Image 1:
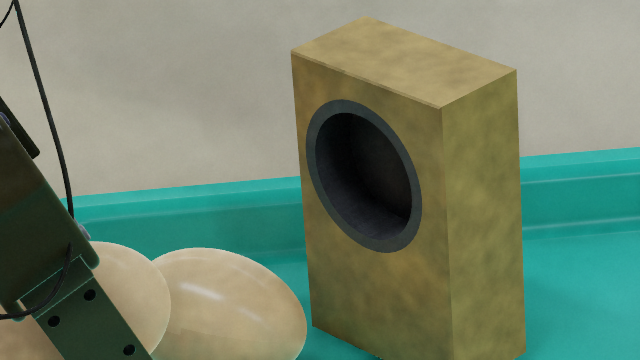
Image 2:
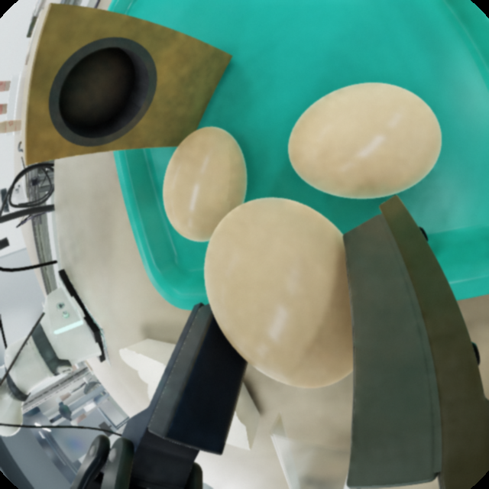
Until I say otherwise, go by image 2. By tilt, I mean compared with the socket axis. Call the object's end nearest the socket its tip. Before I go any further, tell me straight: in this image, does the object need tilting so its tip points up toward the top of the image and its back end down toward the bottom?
No

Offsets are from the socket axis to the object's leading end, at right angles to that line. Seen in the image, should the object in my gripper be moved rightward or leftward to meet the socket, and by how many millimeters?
Leftward, 2.0 mm

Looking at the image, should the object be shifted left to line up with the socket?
Yes

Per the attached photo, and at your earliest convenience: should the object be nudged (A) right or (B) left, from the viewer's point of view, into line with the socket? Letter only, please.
B

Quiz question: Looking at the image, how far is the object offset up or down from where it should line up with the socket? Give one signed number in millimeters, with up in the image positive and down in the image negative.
-8.8 mm

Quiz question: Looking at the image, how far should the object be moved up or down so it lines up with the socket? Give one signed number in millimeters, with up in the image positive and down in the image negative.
+8.8 mm

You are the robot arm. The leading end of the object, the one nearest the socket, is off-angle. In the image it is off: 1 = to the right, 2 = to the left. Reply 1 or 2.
1
